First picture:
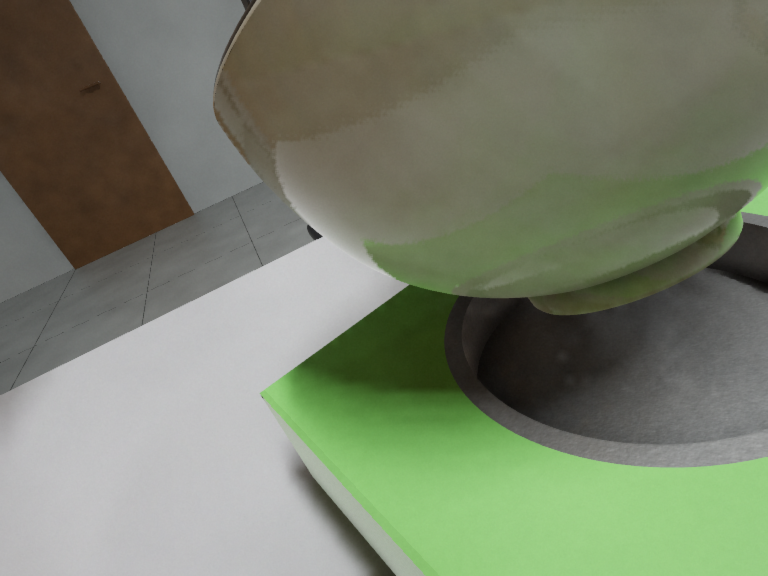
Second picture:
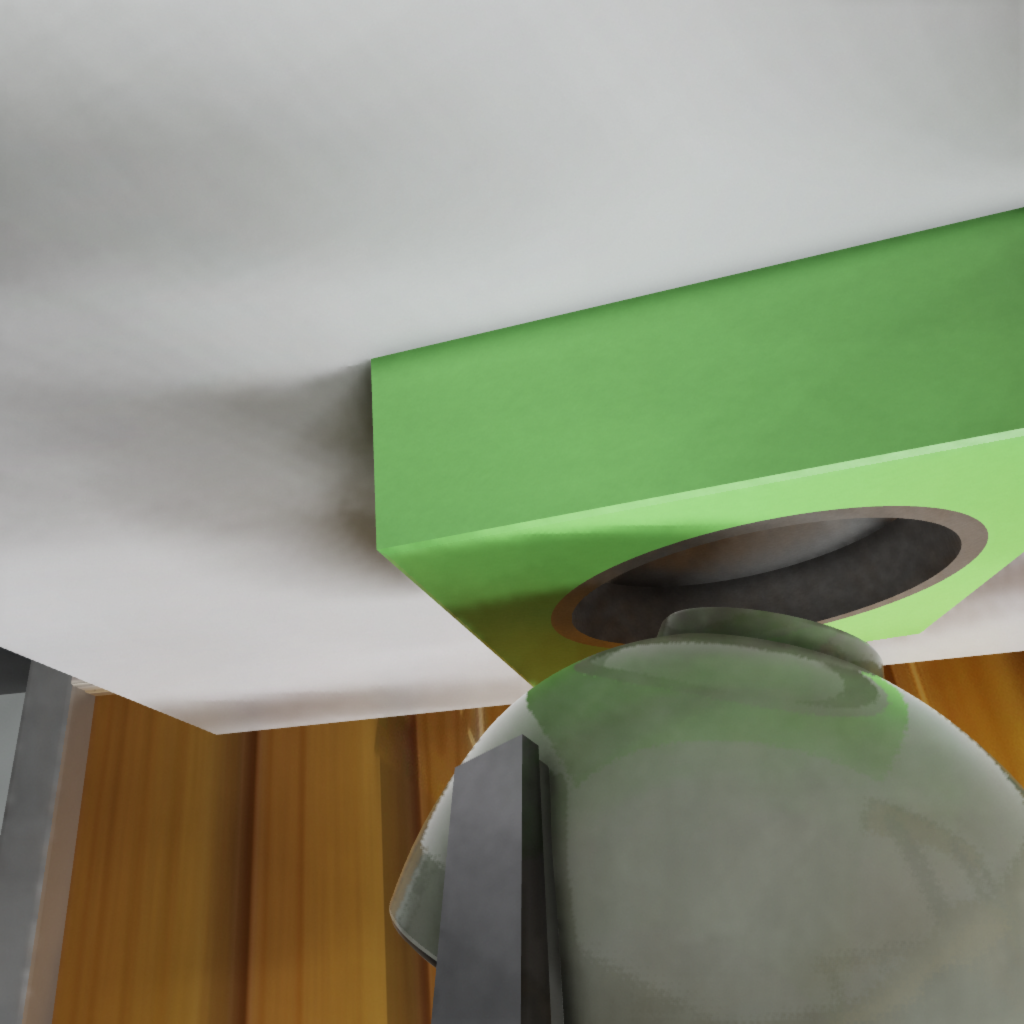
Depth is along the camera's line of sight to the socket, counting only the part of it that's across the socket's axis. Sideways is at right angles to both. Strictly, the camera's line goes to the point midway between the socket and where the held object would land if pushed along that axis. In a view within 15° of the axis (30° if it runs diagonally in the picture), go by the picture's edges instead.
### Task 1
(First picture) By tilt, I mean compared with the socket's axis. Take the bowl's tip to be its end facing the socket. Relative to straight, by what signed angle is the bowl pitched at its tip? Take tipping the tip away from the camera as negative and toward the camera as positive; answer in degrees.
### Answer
+14°
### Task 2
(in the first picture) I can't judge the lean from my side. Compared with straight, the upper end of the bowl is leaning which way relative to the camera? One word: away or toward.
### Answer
away
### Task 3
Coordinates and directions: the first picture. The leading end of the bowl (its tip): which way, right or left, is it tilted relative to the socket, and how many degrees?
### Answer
Right, 16°
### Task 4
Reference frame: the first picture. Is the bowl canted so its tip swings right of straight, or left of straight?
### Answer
Right
